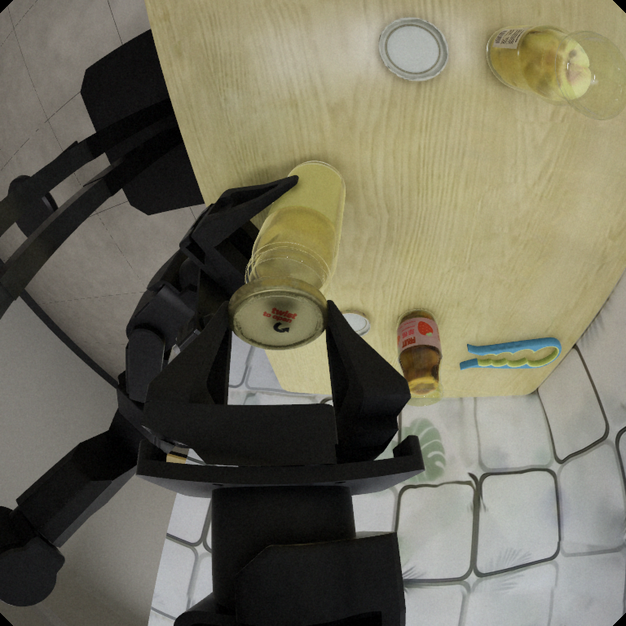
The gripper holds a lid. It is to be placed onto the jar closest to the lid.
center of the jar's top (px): (285, 289)
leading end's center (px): (278, 312)
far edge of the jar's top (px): (278, 314)
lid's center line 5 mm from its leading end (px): (278, 319)
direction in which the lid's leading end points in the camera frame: [-0.07, -0.76, 0.64]
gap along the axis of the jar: 16.3 mm
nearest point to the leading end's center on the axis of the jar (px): (279, 309)
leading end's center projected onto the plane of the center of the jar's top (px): (284, 291)

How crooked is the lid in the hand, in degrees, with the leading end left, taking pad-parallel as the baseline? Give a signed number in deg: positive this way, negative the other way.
-0.2
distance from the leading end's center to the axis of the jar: 2.6 mm
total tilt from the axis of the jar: 11.8°
